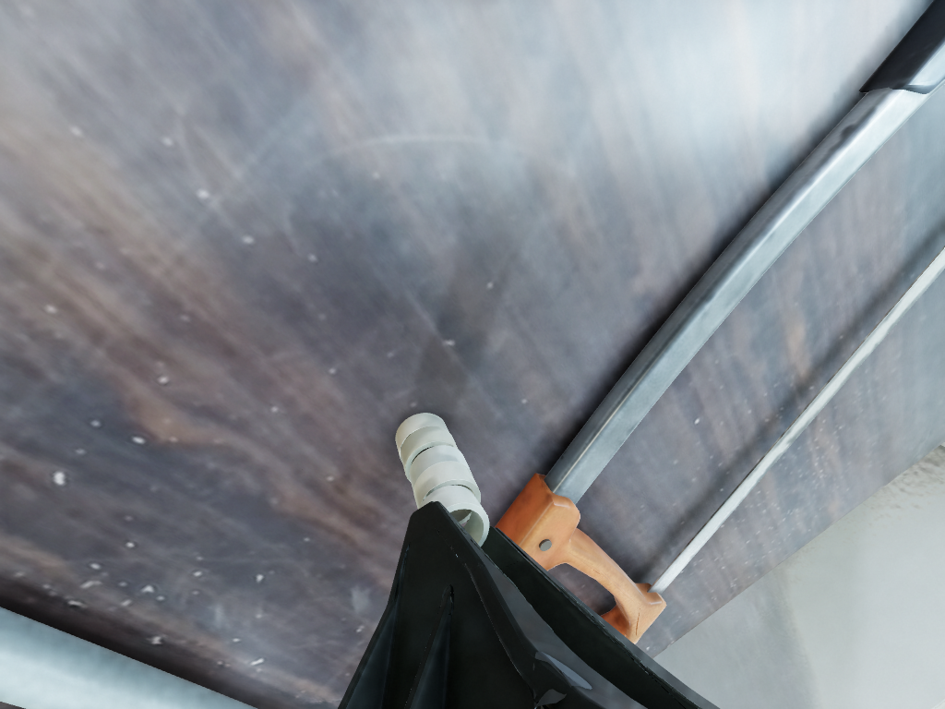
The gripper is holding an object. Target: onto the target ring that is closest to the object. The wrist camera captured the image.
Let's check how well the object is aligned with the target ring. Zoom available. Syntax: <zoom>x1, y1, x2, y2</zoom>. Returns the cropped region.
<zoom>360, 450, 480, 570</zoom>
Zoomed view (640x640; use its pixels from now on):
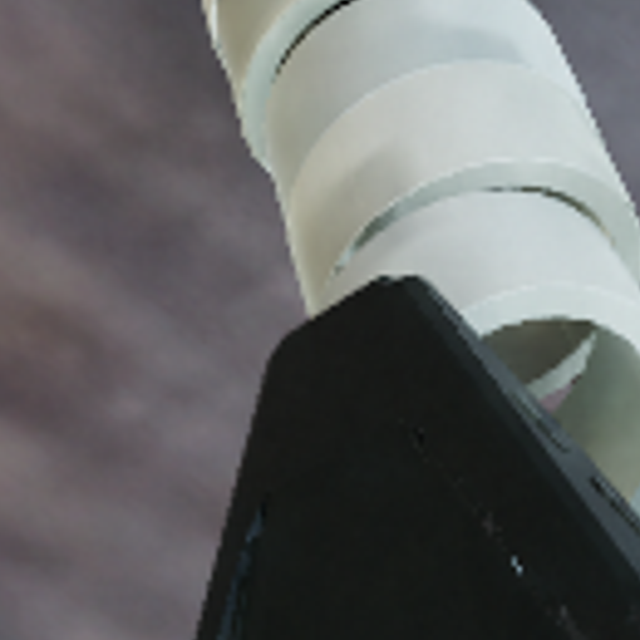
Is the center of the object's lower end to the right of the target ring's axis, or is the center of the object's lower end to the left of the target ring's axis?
left
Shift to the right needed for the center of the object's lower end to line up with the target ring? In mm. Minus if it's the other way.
2
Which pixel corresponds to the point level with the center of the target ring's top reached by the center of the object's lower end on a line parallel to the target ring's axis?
x=452, y=308
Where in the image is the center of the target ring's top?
x=485, y=297
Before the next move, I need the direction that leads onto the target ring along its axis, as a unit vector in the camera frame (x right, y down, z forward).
[-0.30, -0.41, 0.86]
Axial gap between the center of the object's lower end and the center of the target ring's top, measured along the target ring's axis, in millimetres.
3 mm
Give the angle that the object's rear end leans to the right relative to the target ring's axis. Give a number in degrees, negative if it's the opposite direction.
6
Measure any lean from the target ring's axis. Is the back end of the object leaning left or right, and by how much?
Right, 6°
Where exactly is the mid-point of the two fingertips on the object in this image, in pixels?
x=593, y=330
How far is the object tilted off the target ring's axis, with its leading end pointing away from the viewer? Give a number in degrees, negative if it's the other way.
7
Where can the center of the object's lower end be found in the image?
x=464, y=343
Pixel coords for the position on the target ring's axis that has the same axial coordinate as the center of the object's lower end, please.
x=498, y=332
